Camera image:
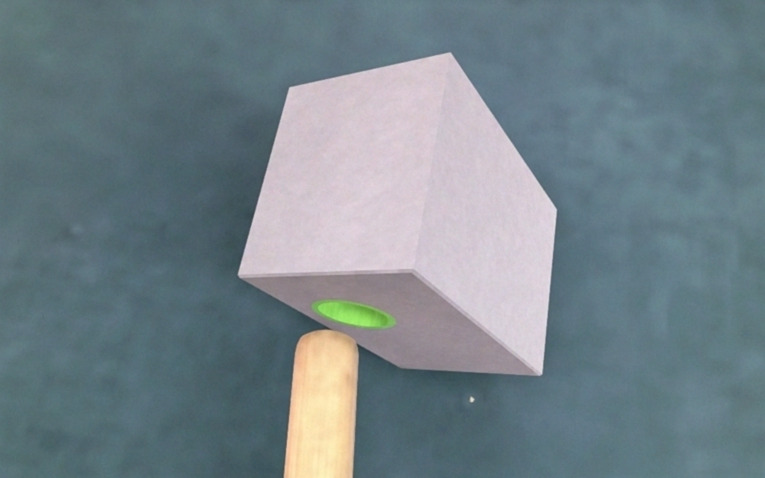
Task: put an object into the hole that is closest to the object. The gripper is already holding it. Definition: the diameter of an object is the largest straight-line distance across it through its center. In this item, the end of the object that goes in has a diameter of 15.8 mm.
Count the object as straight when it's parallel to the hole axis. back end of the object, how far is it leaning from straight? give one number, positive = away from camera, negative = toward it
-9°
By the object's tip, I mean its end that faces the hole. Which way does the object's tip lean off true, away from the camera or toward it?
Away
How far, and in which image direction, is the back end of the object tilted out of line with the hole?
7° to the right
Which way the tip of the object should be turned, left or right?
It should be turned to the right.
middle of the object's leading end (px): [328, 336]
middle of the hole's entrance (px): [353, 315]
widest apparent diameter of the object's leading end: 56 px
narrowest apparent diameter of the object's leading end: 21 px
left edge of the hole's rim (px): [317, 307]
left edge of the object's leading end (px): [300, 334]
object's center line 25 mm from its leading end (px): [320, 438]
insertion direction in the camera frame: [0.18, -0.91, 0.38]
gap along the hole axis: 0.0068 m
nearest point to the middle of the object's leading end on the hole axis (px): [348, 340]
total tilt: 11°
